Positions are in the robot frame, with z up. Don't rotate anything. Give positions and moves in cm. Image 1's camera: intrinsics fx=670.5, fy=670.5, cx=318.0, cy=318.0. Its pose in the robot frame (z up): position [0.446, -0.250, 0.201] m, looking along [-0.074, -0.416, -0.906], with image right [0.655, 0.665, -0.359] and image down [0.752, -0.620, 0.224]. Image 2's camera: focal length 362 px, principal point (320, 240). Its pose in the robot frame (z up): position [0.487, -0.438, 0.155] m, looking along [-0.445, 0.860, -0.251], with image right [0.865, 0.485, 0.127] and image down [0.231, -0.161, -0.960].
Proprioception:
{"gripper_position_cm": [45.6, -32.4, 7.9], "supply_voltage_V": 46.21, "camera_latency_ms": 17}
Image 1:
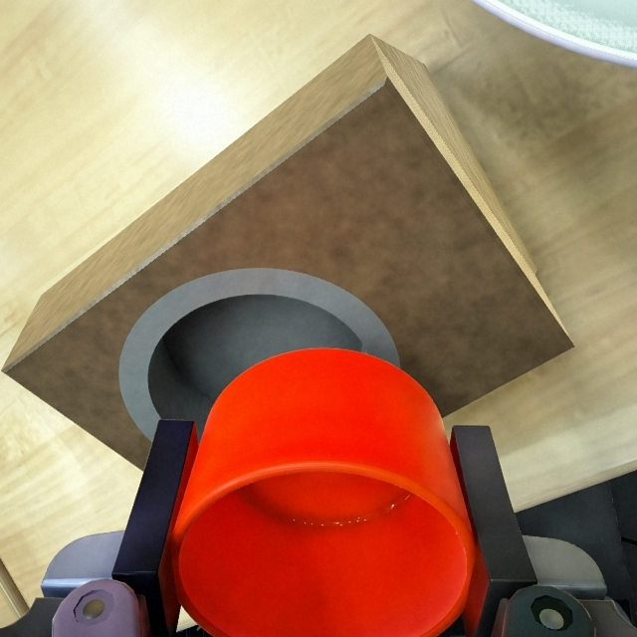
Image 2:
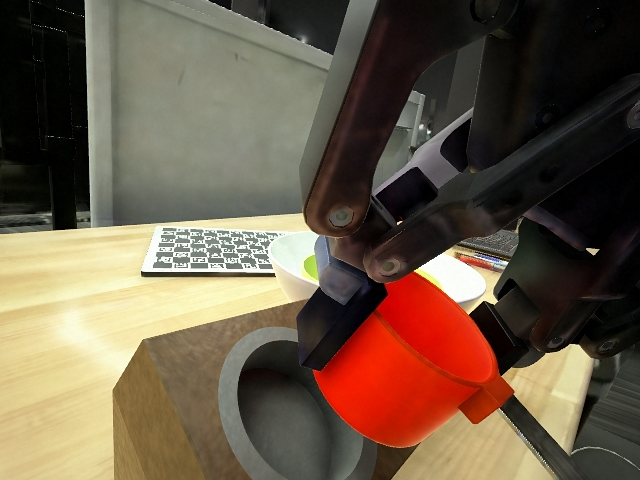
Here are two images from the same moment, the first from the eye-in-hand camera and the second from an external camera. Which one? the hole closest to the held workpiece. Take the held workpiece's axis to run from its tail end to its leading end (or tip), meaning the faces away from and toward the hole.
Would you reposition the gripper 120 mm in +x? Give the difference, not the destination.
[12.0, 0.0, 0.0]
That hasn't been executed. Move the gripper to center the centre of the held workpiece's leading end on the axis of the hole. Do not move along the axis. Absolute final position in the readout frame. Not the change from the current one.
[44.8, -33.5, 8.4]
